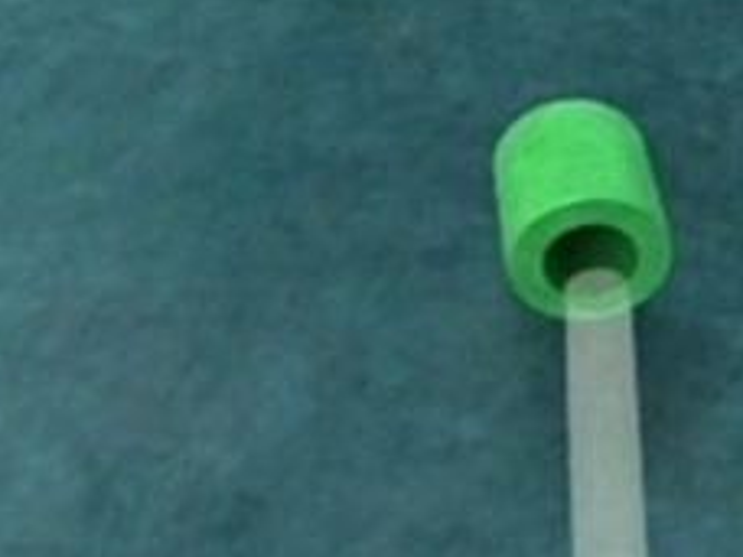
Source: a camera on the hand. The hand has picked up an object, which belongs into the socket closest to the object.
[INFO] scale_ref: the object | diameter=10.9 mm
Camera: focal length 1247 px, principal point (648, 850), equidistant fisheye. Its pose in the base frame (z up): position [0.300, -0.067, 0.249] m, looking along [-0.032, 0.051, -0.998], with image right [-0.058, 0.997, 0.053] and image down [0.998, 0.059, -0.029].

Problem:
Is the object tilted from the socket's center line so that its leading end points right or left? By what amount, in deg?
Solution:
6 deg right

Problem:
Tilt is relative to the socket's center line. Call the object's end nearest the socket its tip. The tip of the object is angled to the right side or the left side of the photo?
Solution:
It is angled to the right side.

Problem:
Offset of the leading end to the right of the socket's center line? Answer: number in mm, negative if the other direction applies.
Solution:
0.2

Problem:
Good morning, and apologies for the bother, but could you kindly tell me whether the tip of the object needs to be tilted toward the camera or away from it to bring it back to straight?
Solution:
Away

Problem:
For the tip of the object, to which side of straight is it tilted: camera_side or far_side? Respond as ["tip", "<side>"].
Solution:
["tip", "camera_side"]

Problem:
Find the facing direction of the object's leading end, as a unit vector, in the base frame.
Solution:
[-0.96, -0.10, -0.27]

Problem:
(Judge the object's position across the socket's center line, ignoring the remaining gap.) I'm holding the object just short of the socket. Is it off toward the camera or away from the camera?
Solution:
It's off away from the camera.

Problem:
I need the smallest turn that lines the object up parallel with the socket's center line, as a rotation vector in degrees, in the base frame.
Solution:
[-1, -6, 5]

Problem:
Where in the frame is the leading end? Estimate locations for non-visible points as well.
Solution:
(597, 290)

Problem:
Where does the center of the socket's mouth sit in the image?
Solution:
(590, 261)

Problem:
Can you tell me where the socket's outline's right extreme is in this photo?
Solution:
(638, 252)

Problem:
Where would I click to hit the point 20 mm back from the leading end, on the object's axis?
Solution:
(601, 380)

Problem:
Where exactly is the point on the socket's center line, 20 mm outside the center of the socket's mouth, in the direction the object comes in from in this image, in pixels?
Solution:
(606, 340)

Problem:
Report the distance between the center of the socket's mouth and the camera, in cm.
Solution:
21.7 cm

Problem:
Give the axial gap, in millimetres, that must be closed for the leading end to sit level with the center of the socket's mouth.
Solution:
3.0 mm

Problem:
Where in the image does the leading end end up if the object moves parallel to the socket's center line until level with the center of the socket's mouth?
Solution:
(595, 279)

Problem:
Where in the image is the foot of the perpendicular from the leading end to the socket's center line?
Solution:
(592, 272)

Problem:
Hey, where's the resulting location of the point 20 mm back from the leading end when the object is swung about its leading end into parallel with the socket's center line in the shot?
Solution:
(613, 370)
